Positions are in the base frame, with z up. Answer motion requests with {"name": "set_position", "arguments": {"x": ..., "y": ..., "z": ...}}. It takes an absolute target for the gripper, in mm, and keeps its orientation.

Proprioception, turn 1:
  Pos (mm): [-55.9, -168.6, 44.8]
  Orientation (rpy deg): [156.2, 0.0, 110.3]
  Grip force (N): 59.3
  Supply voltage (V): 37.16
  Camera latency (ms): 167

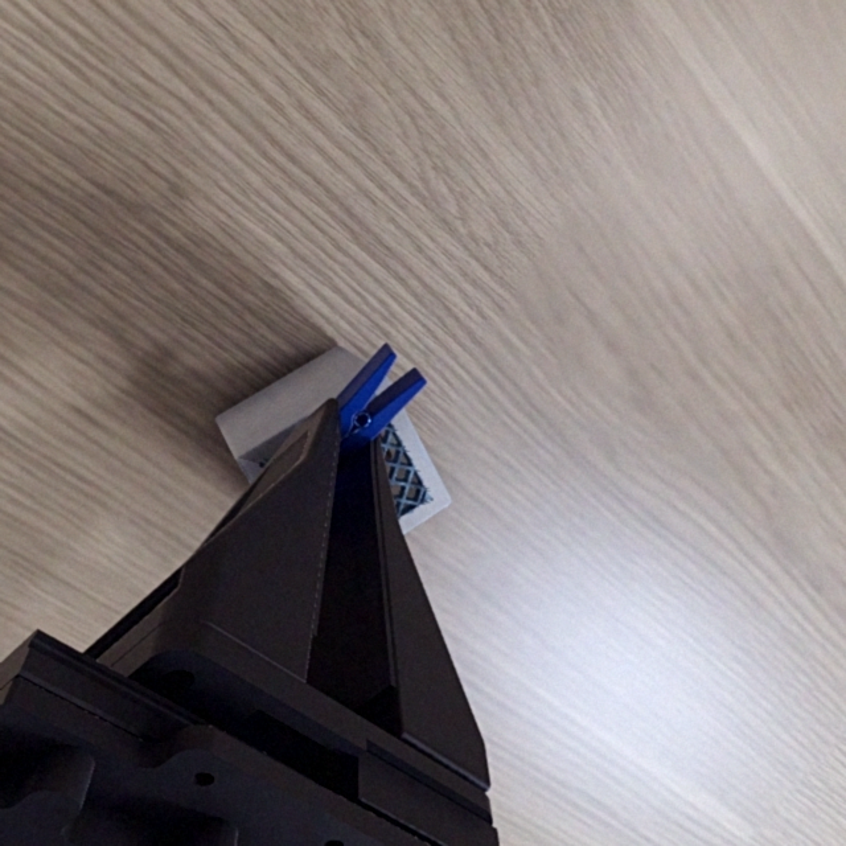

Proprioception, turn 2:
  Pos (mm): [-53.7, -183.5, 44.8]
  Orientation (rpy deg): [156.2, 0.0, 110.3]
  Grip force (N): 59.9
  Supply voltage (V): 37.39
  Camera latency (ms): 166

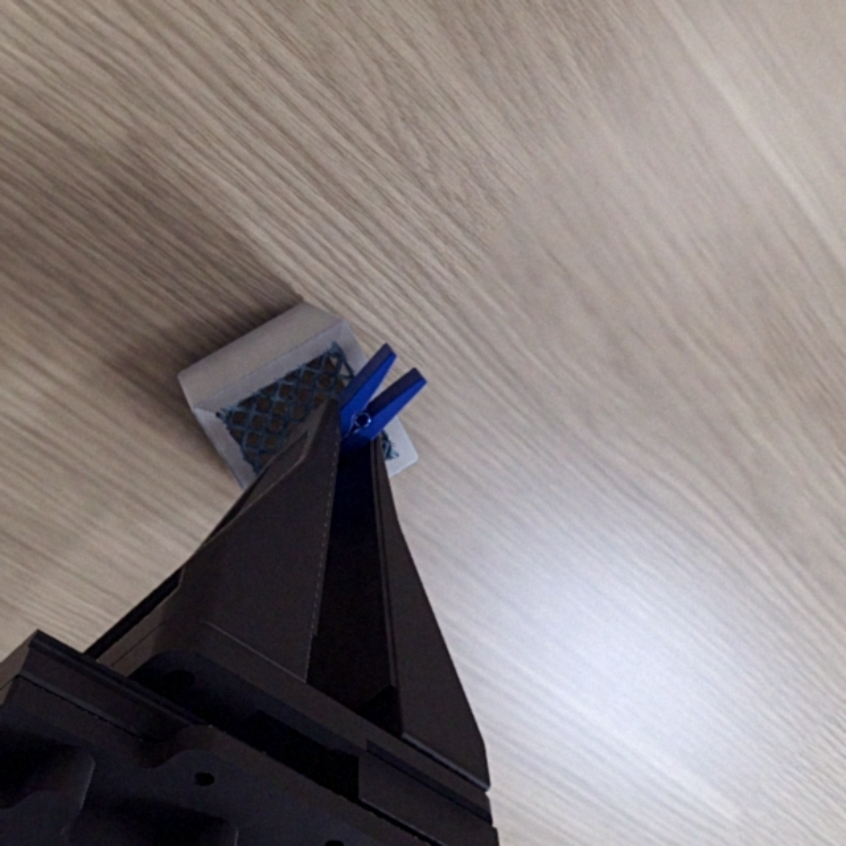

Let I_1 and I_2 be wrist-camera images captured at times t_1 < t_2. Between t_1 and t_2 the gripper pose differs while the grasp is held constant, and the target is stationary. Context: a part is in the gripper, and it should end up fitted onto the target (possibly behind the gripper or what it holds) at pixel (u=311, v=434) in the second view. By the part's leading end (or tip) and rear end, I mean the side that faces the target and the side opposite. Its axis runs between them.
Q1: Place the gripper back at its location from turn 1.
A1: {"name": "set_position", "arguments": {"x": -55.9, "y": -168.6, "z": 44.8}}
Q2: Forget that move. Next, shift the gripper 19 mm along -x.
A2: {"name": "set_position", "arguments": {"x": -72.7, "y": -183.5, "z": 44.8}}
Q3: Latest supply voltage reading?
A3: 37.39 V
